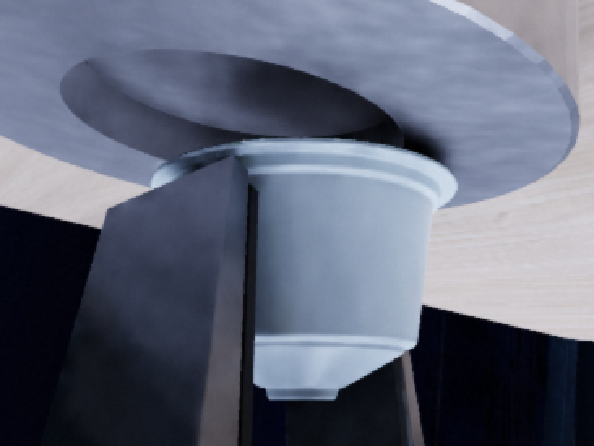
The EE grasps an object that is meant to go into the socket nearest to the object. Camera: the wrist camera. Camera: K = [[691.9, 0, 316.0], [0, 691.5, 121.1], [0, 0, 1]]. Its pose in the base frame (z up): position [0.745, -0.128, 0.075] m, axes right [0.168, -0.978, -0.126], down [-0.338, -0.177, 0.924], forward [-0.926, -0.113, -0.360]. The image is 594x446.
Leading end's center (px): (304, 184)
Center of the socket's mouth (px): (234, 129)
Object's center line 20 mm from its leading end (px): (303, 296)
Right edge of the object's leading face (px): (450, 189)
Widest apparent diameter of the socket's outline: 350 px
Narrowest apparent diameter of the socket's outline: 118 px
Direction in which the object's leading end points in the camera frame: [0.00, -0.93, 0.37]
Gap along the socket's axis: 6 mm
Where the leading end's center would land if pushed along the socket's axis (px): (308, 151)
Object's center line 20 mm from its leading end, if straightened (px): (289, 296)
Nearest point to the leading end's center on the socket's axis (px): (228, 163)

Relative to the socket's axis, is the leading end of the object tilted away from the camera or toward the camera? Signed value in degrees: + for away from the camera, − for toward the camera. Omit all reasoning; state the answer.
+2

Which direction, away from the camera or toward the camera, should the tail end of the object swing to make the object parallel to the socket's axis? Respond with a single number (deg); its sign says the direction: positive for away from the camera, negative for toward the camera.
+2

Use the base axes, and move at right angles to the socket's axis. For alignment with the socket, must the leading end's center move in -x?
No

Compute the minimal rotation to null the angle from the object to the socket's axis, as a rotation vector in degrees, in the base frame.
[-7, -2, 0]

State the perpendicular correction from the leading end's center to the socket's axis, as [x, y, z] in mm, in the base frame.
[4.8, 14.2, 0.0]

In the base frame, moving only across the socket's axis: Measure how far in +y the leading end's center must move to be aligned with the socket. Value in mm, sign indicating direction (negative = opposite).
+14

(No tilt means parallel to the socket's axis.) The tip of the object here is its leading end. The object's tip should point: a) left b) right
b

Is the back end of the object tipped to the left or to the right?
right

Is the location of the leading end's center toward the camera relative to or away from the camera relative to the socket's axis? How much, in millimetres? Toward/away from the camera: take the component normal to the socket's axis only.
6 mm away
